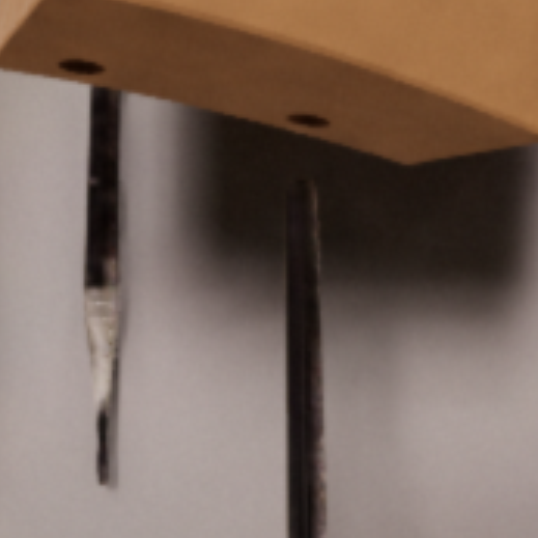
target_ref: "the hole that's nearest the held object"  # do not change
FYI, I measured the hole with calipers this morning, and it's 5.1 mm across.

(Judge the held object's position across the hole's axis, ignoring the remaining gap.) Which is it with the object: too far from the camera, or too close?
Too far from the camera, 2.2 mm.
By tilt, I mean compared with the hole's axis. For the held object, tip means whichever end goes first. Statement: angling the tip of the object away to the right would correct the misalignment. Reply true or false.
true
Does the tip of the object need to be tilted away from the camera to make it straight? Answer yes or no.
no
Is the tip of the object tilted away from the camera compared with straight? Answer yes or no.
yes
